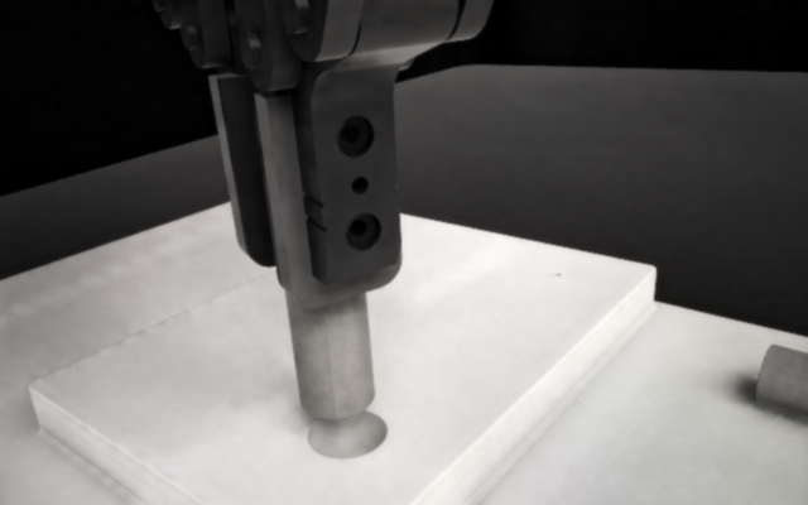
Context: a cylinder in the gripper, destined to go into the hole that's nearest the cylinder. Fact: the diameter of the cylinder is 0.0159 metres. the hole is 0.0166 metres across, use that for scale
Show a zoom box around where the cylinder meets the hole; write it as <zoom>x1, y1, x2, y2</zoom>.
<zoom>200, 235, 470, 505</zoom>
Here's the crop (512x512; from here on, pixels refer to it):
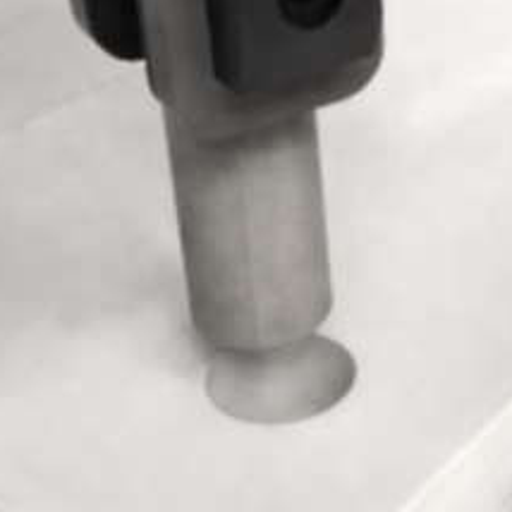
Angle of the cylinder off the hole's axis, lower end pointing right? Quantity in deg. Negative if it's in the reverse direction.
0
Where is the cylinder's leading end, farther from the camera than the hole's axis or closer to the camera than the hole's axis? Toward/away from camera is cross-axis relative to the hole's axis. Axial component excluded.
farther
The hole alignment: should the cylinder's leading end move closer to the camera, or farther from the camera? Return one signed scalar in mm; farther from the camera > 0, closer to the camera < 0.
-4
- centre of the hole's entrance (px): (280, 374)
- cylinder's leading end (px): (262, 309)
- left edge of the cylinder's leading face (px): (191, 318)
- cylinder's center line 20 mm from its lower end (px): (244, 152)
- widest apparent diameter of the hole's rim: 151 px
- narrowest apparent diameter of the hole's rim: 91 px
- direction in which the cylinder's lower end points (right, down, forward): [0.06, 0.92, 0.39]
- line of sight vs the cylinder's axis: 56°
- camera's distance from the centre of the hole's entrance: 15.3 cm
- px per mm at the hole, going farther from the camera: 5.4
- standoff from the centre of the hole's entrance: 6 mm
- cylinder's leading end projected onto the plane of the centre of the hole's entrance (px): (267, 356)
